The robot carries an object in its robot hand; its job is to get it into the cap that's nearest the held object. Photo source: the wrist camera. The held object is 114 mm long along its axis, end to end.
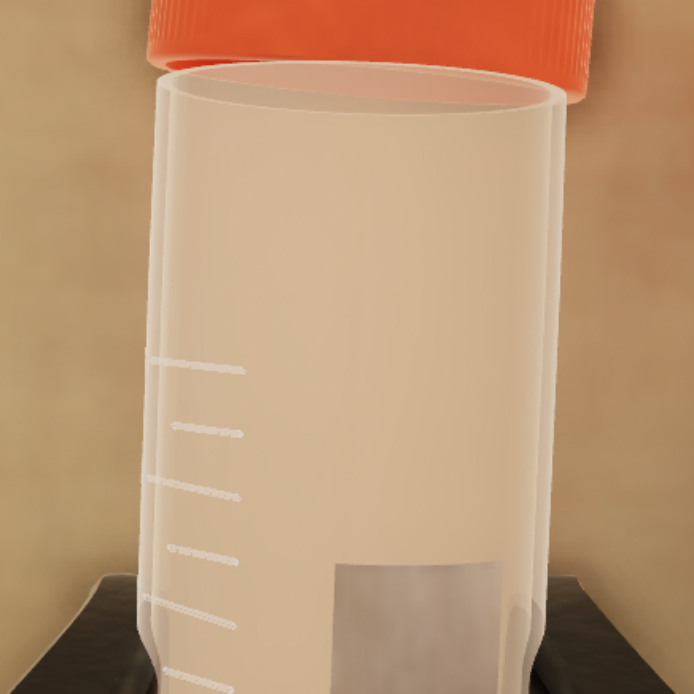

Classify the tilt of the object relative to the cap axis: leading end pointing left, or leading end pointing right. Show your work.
Leading end at [359, 91]
30 mm back along its center line: [343, 501]
If it were straight, that would be at [322, 495]
The difference has a component of 21.5 px right
At about 13.63 px/mm, that's 21.5 / 13.63 = 1.6 mm
Its back end leans asin(1.6 / 30) = 3° that way, so its leading end points left
=> Left
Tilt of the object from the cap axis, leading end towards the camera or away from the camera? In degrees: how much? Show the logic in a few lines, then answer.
If it were straight, the object would be seen about 86° from end-on
It's seen about 83° from end-on
Its back end leans 86 - 83 = 3° towards the camera, so its leading end points away from the camera
=> 3° away
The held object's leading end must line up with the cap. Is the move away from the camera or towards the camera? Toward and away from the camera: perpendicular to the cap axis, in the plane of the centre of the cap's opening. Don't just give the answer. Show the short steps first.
Leading end at [359, 91], cap at [363, 83]
Gap along the axis ≈ 1.3 mm
Pushed straight in, it lands at [361, 73]
Its miss has a component of 9.9 px towards the camera
Scale that way ≈ 0.98 px/mm
Offset = 9.9 / 0.98 = 10.1 mm
=> Away
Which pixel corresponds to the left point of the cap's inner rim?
[164, 66]
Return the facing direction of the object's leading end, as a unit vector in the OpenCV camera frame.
[0.04, -1.00, 0.03]
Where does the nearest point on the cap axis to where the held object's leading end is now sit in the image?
[362, 100]
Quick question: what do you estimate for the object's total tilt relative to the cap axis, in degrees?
5
